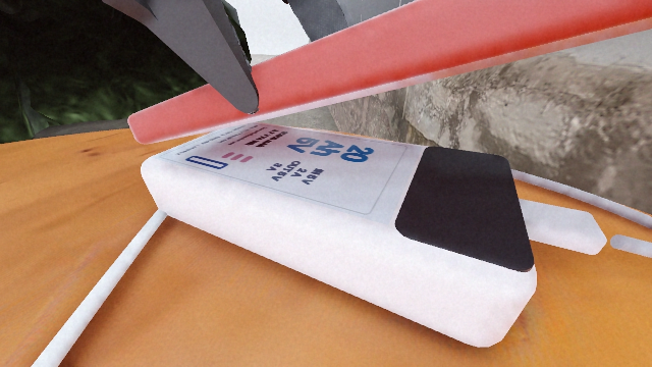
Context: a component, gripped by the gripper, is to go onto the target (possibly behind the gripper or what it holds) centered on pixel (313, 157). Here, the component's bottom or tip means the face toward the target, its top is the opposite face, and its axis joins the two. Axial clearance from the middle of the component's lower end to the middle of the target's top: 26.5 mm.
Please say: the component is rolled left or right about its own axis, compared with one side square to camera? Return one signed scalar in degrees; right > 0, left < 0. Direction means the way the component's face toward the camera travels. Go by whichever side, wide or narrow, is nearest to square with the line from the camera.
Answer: -18
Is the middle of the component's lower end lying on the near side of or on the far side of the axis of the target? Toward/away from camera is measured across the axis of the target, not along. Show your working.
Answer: Bottom at [369, 93], target at [313, 157]
Gap along the axis ≈ 26.5 mm
Pushed straight on, it lands at [365, 163]
Its miss has a component of 6.6 px to the near side
Scale that way ≈ 1.09 px/mm
Offset = 6.6 / 1.09 = 6.1 mm
Final answer: near side
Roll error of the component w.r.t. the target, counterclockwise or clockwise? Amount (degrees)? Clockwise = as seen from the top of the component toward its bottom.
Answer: counterclockwise, 1°
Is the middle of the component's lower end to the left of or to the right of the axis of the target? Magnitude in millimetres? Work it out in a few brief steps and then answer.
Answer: Bottom at [369, 93], target at [313, 157]
Gap along the axis ≈ 26.5 mm
Pushed straight on, it lands at [365, 163]
Its miss has a component of 52.1 px right
Scale that way ≈ 2.45 px/mm
Offset = 52.1 / 2.45 = 21.3 mm
Final answer: right, 21.3 mm
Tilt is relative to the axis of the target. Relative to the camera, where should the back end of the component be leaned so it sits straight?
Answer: Toward the camera
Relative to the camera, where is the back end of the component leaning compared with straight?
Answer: Away from the camera
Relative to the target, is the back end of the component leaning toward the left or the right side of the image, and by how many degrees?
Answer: Toward the left side, 11 degrees
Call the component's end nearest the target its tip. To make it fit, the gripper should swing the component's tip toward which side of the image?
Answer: Left
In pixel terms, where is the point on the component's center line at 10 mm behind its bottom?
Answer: [364, 61]
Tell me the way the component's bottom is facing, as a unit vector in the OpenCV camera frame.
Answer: [0.21, 0.94, 0.29]
